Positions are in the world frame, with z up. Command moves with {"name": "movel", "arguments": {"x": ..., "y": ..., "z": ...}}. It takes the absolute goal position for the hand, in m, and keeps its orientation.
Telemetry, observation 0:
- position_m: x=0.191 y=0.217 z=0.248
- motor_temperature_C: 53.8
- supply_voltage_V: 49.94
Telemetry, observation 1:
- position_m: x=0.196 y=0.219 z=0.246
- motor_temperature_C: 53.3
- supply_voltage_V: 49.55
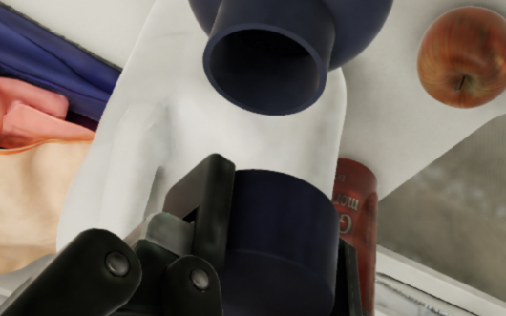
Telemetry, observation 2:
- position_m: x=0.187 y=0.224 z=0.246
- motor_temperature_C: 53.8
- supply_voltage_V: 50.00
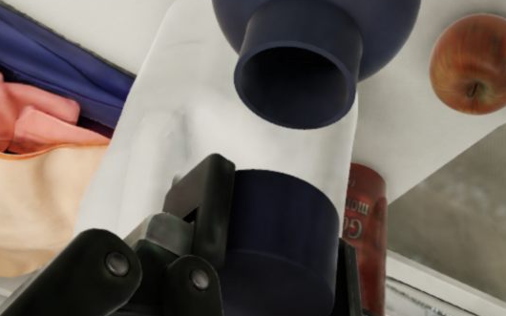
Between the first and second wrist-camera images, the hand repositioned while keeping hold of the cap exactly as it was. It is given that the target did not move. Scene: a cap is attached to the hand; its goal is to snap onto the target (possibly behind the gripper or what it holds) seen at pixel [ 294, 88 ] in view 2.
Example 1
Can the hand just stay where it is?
{"name": "movel", "arguments": {"x": 0.187, "y": 0.224, "z": 0.246}}
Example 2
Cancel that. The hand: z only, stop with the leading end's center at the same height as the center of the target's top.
{"name": "movel", "arguments": {"x": 0.187, "y": 0.224, "z": 0.212}}
